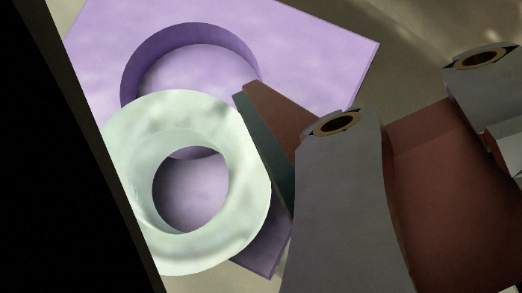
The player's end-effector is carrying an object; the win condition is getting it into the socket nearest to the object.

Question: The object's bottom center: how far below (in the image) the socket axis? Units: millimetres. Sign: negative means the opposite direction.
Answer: +30.1
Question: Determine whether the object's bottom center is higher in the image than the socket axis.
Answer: no
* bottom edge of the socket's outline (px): [188, 159]
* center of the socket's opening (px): [190, 88]
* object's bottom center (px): [195, 189]
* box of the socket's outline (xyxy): [120, 22, 262, 159]
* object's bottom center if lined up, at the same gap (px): [183, 75]
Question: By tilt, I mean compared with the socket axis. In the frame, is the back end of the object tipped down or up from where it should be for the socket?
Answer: down
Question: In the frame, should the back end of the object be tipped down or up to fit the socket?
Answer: up
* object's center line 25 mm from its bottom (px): [176, 180]
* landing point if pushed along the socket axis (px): [201, 195]
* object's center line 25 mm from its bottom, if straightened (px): [177, 172]
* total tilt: 4°
